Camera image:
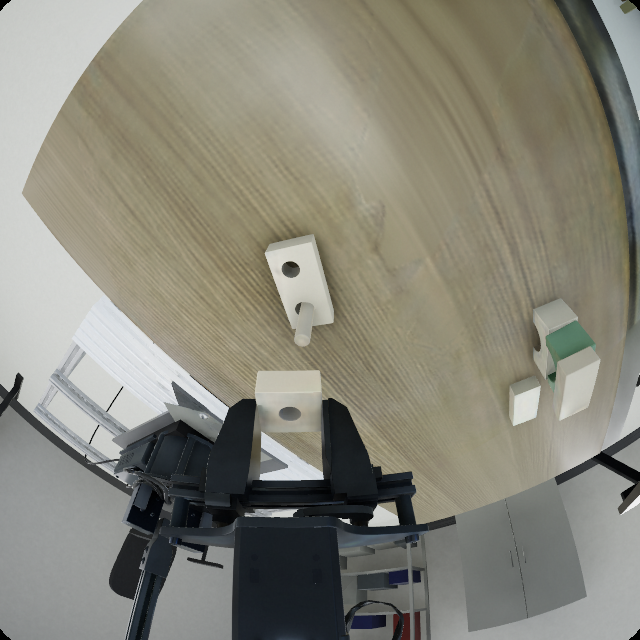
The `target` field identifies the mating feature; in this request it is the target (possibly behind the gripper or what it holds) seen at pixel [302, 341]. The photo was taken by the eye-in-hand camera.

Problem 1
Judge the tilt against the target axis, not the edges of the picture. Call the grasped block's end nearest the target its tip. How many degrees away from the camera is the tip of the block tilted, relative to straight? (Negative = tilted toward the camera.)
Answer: 5°

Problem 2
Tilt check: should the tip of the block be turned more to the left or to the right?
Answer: right

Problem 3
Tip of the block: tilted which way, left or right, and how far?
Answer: 6° to the left

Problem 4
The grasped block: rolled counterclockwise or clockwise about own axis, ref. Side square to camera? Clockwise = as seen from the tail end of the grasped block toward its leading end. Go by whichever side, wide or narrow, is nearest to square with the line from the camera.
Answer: counterclockwise

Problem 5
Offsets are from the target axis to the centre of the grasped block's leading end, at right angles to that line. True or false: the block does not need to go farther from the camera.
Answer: True

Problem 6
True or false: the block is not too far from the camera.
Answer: False

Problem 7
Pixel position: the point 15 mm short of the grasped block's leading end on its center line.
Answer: (289, 414)

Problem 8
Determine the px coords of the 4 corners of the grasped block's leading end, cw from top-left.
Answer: (256, 370), (320, 369), (319, 409), (263, 410)

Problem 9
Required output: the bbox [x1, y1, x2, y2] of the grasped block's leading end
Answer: [256, 369, 320, 410]

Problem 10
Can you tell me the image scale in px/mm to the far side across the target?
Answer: 1.3

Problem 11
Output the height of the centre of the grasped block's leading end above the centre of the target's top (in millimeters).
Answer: 33.3 mm

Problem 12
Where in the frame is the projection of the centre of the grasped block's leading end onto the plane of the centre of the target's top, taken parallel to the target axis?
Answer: (297, 348)
